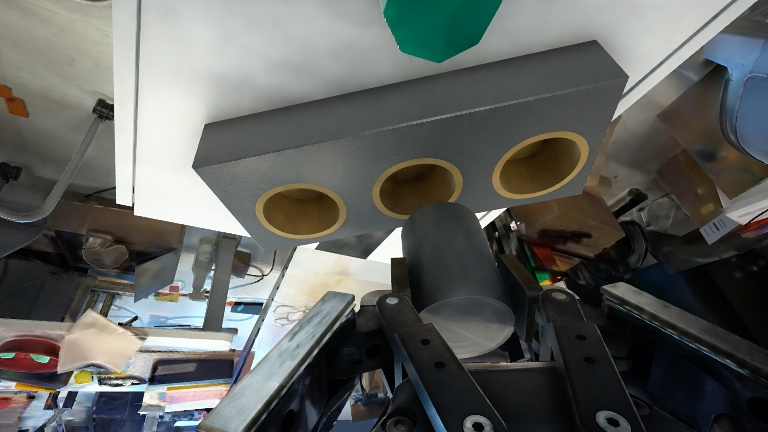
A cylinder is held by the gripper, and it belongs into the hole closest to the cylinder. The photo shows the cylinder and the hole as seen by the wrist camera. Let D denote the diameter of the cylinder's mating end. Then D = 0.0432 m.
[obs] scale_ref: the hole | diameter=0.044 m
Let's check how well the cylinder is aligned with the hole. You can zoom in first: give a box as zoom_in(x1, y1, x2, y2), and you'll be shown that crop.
zoom_in(230, 82, 580, 432)
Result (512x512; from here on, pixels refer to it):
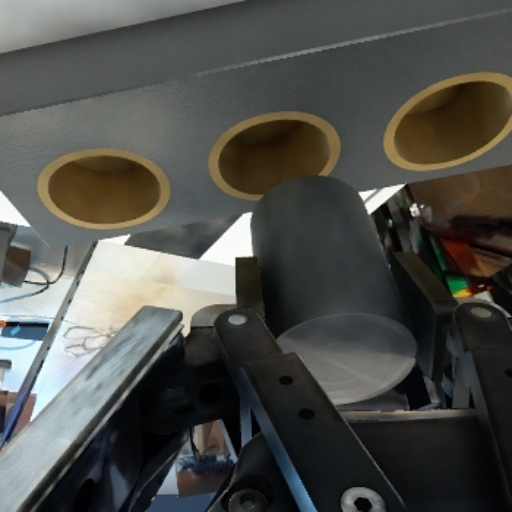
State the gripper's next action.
Tilt the cylinder's rear end 16° to the far side, pivoting on its leading end. Shift the cylinder 7.3 mm left and 7.8 mm to the near side. Then guide it straight in.
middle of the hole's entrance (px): [274, 160]
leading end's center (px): [307, 221]
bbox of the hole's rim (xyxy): [218, 119, 330, 195]
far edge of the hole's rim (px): [282, 193]
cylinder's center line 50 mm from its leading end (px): [331, 329]
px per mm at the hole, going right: 2.6
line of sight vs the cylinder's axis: 41°
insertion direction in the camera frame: [-0.10, -0.79, 0.60]
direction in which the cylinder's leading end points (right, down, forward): [-0.02, -0.61, 0.80]
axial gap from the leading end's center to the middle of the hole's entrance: 25.5 mm
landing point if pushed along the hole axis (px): [295, 168]
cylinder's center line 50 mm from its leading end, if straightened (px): [338, 351]
